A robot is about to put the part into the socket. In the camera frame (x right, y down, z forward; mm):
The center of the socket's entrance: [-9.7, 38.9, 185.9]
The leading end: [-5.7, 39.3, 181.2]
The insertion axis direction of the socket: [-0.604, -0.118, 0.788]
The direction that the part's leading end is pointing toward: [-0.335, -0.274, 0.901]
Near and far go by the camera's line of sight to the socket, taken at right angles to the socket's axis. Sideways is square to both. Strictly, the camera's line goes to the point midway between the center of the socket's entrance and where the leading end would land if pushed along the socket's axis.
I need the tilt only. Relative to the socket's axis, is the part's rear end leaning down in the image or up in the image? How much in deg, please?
down, 16°

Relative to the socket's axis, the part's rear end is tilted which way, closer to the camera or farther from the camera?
closer

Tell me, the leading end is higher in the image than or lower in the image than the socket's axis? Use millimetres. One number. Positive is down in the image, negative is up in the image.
0
